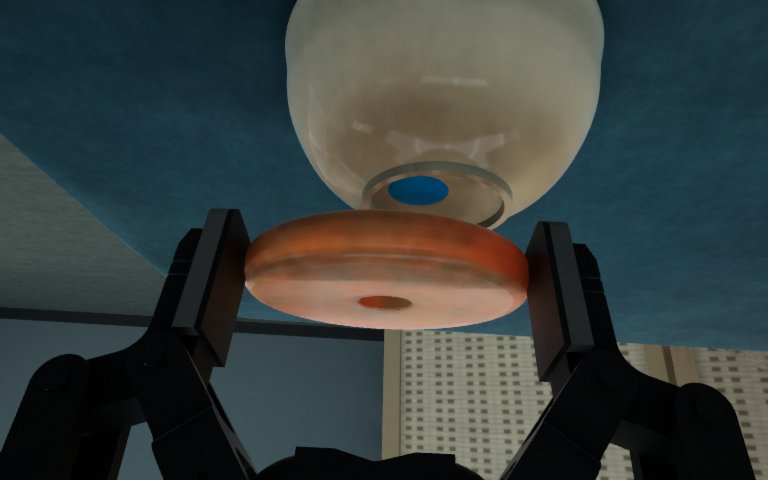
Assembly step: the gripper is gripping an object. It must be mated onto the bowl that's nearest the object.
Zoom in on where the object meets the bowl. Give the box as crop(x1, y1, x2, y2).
crop(90, 0, 560, 470)
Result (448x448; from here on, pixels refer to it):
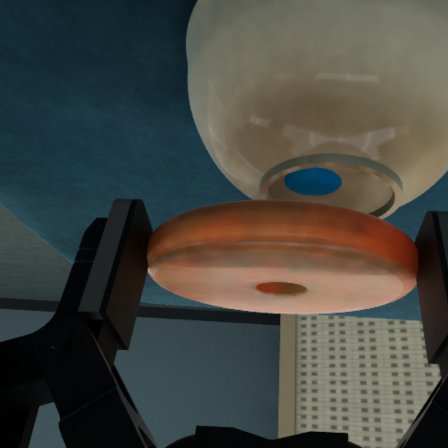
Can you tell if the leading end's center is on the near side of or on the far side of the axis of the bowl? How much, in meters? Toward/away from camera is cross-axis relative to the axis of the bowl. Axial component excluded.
Near side, 0.0009 m
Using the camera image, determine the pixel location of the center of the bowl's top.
(329, 200)
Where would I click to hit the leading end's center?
(283, 249)
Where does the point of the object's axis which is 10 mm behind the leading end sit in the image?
(281, 278)
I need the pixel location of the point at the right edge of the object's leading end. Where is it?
(410, 253)
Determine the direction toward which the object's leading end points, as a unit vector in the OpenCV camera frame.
[0.04, -0.93, 0.36]
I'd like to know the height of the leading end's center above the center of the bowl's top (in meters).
0.0201 m
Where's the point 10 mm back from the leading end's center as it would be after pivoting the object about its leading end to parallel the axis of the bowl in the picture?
(281, 277)
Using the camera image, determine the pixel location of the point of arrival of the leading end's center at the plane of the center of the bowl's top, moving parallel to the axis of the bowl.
(286, 197)
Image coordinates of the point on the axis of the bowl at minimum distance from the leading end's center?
(328, 252)
